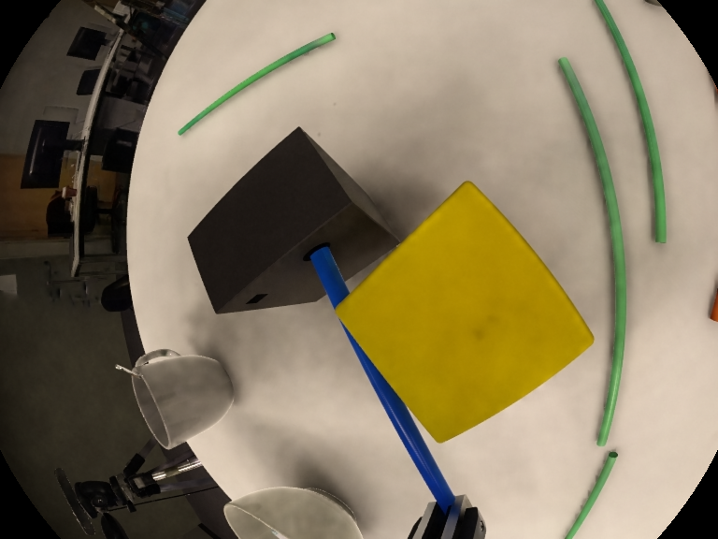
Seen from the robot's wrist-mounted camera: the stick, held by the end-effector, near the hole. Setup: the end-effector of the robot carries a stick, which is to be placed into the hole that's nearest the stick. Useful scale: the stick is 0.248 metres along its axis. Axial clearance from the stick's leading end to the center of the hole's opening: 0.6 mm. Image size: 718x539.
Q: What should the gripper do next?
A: Tilt the stick's back end 4.6° right and 4.4° to the near side, pivoting on its leading end. Then guide it straight in.
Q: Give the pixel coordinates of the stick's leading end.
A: (319, 251)
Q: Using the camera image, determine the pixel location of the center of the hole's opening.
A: (316, 252)
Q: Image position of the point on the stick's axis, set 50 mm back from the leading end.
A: (377, 369)
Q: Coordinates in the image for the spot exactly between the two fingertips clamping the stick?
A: (456, 508)
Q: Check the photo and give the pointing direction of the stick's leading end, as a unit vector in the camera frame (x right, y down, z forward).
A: [-0.45, -0.88, 0.14]
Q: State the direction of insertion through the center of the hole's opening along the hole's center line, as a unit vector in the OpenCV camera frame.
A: [-0.52, -0.83, 0.21]
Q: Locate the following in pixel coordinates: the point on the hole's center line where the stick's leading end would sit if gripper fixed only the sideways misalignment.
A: (317, 253)
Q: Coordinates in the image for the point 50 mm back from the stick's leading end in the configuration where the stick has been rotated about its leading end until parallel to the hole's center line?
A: (388, 366)
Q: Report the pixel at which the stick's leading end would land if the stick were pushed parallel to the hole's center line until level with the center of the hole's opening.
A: (318, 250)
